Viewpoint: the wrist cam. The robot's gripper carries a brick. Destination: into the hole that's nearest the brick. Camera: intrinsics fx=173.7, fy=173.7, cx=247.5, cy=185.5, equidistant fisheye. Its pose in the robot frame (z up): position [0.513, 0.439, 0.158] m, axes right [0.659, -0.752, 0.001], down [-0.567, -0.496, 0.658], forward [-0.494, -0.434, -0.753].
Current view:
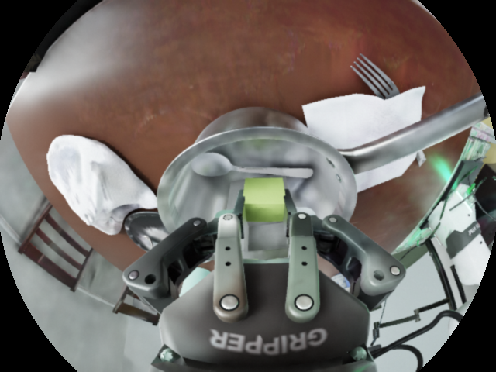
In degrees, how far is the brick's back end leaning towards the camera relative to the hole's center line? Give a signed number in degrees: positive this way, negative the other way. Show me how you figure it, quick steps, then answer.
If it were straight, the brick would be seen about 41° from end-on
It's seen about 44° from end-on
Its back end leans 44 - 41 = 3° away from the camera, so its leading end points towards the camera
Answer: -3

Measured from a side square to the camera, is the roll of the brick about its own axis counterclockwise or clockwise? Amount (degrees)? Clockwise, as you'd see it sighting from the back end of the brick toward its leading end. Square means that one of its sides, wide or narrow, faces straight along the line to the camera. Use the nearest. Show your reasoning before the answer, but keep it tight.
Across its leading end, its midline runs from (248, 210) to (279, 210)
Square to the camera, that would run from (248, 210) to (279, 211)
So it's rolled about 1° counterclockwise
Answer: 1 deg counterclockwise

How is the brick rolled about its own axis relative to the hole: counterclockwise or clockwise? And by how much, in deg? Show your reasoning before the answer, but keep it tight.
Across its leading end, its midline runs from (248, 210) to (279, 210)
Matched to the hole, that would run from (248, 211) to (279, 210)
So it's rolled about 1° clockwise
Answer: 1 deg clockwise

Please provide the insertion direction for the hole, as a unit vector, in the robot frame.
[-0.59, -0.81, 0.00]

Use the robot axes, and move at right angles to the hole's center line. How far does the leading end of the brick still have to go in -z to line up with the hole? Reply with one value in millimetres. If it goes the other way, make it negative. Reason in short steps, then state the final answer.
Move right ≈ -3.5 mm, along [0.80, -0.59, -0.13]
Move away from the camera ≈ -18.1 mm, along [-0.10, 0.08, -0.99]
z: -3.5 × -0.13 + -18.1 × -0.99 = 18.4 mm
Answer: -18.4

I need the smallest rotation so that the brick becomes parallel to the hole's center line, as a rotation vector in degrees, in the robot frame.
[3, -2, 9]

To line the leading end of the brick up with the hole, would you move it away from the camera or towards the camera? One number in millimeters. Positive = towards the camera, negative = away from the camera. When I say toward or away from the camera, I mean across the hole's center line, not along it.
18.1

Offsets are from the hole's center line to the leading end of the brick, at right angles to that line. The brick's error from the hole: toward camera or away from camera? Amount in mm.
Away from camera, 18.1 mm.

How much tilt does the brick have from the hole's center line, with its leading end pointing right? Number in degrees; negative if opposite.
-10

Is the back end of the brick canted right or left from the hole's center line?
right

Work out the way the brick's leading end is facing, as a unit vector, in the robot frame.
[-0.71, -0.70, 0.07]
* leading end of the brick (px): (264, 210)
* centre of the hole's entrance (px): (264, 231)
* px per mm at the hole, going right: 1.2
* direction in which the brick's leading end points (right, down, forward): [0.05, 0.80, 0.60]
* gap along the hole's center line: 4.6 mm
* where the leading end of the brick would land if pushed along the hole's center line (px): (264, 214)
